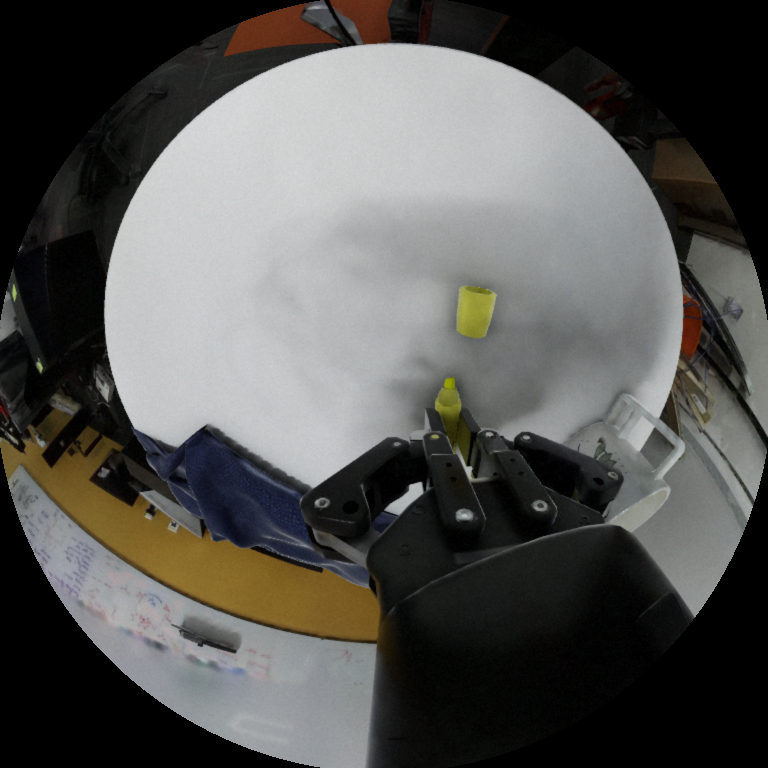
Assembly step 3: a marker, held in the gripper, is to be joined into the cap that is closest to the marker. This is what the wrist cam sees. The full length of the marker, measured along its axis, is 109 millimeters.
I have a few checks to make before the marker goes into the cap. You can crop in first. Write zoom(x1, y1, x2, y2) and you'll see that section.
zoom(390, 300, 530, 440)
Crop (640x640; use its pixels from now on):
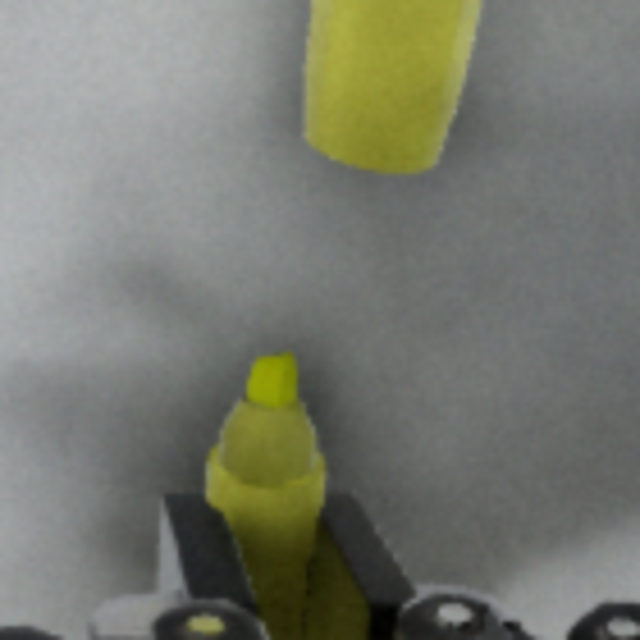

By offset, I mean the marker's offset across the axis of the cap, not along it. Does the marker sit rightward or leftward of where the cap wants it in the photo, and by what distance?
Leftward, 6.5 mm

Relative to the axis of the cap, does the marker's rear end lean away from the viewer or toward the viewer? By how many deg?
9° toward

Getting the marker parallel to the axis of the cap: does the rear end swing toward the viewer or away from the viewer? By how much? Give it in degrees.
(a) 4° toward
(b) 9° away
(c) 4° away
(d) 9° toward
b

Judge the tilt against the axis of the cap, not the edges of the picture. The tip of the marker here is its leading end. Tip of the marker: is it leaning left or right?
Left.

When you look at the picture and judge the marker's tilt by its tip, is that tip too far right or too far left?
The tip is too far left.

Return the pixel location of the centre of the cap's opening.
[370, 146]

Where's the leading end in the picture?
[278, 349]

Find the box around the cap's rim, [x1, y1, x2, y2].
[309, 122, 431, 171]

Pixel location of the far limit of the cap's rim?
[373, 125]

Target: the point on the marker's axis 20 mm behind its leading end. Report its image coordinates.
[268, 488]

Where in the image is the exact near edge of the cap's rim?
[368, 168]

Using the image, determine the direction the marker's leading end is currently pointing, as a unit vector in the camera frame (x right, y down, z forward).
[-0.03, -0.92, -0.38]

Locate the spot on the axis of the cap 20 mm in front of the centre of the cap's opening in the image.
[341, 293]

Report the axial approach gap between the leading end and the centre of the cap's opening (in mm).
29.1

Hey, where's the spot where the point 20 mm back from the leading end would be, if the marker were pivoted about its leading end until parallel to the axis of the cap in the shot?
[253, 473]

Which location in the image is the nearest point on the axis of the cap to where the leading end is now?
[328, 354]

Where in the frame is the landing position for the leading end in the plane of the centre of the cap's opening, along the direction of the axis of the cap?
[316, 139]
